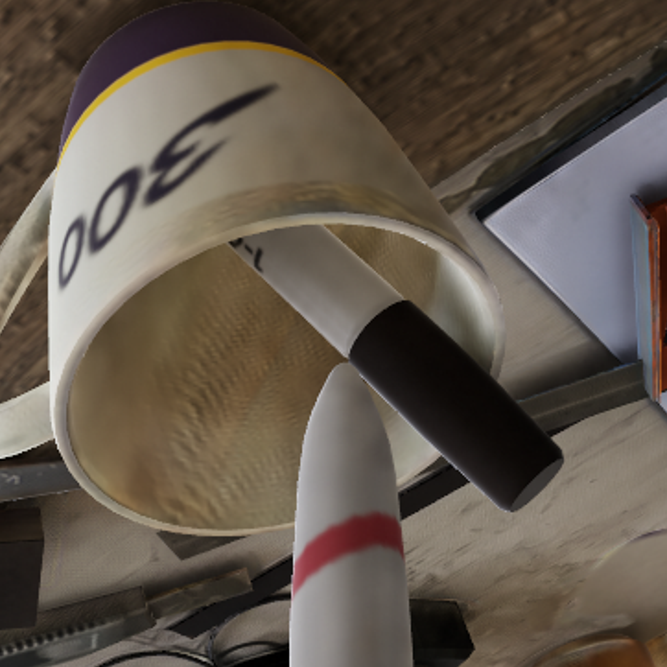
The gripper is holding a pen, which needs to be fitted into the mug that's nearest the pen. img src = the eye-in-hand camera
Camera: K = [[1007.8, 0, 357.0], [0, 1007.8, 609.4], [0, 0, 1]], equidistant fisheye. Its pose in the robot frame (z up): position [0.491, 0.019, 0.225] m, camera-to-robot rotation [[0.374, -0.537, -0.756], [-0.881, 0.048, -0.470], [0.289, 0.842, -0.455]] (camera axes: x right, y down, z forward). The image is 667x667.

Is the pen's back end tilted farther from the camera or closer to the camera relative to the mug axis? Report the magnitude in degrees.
11° closer
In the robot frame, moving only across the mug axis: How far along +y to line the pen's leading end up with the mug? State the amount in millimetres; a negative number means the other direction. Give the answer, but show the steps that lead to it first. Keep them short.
Move right ≈ -12.1 mm, along [0.56, -0.83, 0.00]
Move farther from the camera ≈ 4.1 mm, along [-0.83, -0.56, 0.00]
y: -12.1 × -0.83 + 4.1 × -0.56 = 7.7 mm
So: 7.7
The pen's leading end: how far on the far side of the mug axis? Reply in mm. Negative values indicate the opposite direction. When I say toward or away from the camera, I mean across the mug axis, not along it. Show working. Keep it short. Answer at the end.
Leading end at [344, 364], mug at [284, 396]
Gap along the axis ≈ 1.4 mm
Pushed straight in, it lands at [342, 359]
Its miss has a component of 14.5 px closer to the camera
Scale that way ≈ 3.56 px/mm
Offset = 14.5 / 3.56 = 4.1 mm
So: -4.1
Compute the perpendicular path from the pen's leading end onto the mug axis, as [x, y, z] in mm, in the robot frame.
[-10.2, 7.7, 0.0]
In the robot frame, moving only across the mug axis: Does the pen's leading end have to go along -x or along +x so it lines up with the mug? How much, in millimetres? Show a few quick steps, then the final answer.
Move right ≈ -12.1 mm, along [0.56, -0.83, 0.00]
Move farther from the camera ≈ 4.1 mm, along [-0.83, -0.56, 0.00]
x: -12.1 × 0.56 + 4.1 × -0.83 = -10.2 mm
So: 10.2 mm -x
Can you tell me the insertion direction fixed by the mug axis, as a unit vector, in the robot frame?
[0.00, 0.00, -1.00]
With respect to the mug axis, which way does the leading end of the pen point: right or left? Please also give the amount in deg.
13° right
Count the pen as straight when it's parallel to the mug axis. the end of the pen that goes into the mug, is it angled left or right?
right
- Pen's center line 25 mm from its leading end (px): [346, 463]
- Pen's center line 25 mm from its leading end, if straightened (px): [387, 472]
